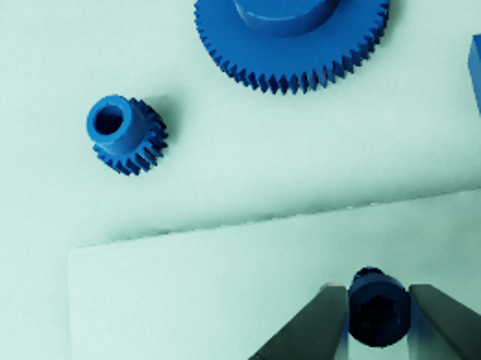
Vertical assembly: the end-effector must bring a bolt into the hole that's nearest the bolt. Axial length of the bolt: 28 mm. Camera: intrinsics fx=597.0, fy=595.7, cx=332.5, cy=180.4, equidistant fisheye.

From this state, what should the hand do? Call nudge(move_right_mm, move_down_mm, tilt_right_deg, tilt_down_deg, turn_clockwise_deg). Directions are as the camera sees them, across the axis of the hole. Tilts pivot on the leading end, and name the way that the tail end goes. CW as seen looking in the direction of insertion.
nudge(-9.6, 1.9, -6, -19, 0)

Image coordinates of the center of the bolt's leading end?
[369, 283]

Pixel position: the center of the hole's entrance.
[334, 298]

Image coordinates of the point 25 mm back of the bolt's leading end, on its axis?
[377, 310]

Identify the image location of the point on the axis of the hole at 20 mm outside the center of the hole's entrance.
[324, 290]

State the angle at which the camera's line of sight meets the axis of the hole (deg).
8.3°

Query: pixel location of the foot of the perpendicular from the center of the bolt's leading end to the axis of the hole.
[327, 292]

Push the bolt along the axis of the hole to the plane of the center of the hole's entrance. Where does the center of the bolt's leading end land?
[372, 290]
